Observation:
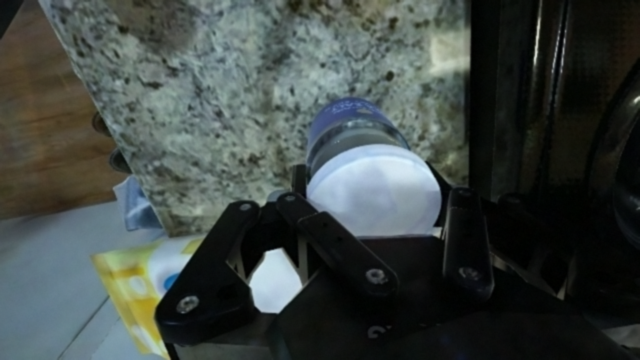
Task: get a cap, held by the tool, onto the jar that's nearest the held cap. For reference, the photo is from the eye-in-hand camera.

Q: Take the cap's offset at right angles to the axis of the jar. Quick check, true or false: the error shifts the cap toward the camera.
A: False

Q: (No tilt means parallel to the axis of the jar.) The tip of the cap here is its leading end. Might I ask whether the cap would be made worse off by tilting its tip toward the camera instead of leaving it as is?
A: Yes

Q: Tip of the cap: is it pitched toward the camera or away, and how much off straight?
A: Toward, 9°
